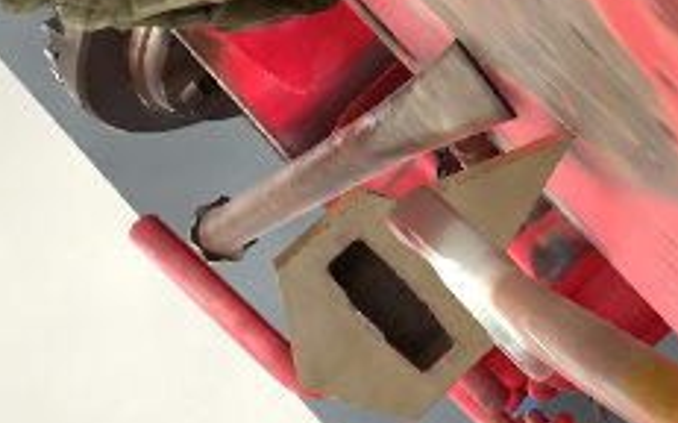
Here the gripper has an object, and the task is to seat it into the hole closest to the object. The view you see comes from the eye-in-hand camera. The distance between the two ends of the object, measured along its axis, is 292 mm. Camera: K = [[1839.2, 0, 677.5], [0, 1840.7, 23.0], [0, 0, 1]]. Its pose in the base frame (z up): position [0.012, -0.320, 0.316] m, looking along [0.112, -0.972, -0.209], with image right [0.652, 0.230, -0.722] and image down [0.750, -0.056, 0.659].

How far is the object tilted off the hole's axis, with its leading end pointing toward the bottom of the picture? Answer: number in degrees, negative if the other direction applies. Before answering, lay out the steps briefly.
Leading end at (461, 270)
50 mm back along its center line: (537, 319)
If it were straight, that would be at (504, 298)
The difference has a component of 22.0 px toward the bottom of the picture
At about 7.57 px/mm, that's 22.0 / 7.57 = 2.9 mm
Its back end leans asin(2.9 / 50) = 3° that way, so its leading end points toward the top of the picture
Answer: -3

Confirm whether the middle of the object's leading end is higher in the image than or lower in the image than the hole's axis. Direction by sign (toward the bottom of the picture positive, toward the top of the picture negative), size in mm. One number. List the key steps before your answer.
Leading end at (461, 270), hole at (390, 305)
Gap along the axis ≈ 216.2 mm
Pushed straight in, it lands at (369, 211)
Its miss has a component of 94.8 px toward the top of the picture
Scale that way ≈ 3.68 px/mm
Offset = 94.8 / 3.68 = 25.8 mm
Answer: -25.8

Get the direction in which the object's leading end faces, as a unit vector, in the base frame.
[-0.10, -0.99, 0.03]

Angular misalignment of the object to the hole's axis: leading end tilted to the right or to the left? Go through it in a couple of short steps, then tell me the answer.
Leading end at (461, 270)
50 mm back along its center line: (537, 319)
If it were straight, that would be at (504, 298)
The difference has a component of 33.3 px to the right
At about 7.46 px/mm, that's 33.3 / 7.46 = 4.5 mm
Its back end leans asin(4.5 / 50) = 5° that way, so its leading end points to the left
Answer: left

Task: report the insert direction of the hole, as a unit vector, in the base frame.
[0.00, -1.00, 0.00]

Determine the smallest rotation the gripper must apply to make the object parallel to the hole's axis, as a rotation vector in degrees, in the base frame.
[2, 0, 6]

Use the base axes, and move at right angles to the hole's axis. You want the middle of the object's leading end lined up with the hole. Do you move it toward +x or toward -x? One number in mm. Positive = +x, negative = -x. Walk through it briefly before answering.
Move to the right ≈ 5.9 mm, along [0.67, 0.00, -0.74]
Move toward the bottom of the picture ≈ 25.8 mm, along [0.74, 0.00, 0.67]
x: 5.9 × 0.67 + 25.8 × 0.74 = 23.0 mm
Answer: 23.0
